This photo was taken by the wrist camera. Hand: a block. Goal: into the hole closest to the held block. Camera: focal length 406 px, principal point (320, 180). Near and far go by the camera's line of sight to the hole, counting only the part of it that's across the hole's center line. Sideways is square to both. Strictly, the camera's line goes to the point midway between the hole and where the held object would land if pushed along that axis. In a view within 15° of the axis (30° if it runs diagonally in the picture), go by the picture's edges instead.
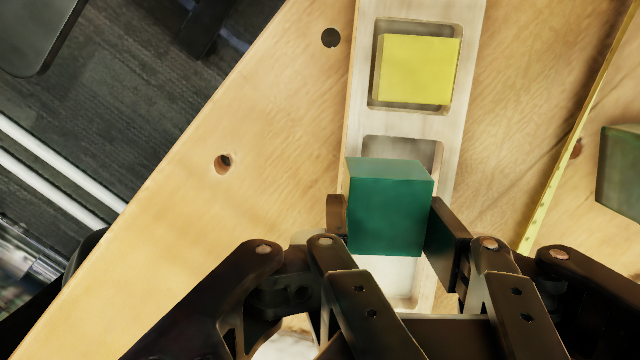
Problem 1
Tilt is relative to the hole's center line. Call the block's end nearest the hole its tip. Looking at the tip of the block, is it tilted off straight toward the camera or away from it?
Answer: Toward

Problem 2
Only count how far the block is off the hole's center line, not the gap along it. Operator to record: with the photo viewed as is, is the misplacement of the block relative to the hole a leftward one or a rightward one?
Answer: Leftward

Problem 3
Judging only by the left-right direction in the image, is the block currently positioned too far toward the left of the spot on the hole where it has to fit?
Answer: Yes
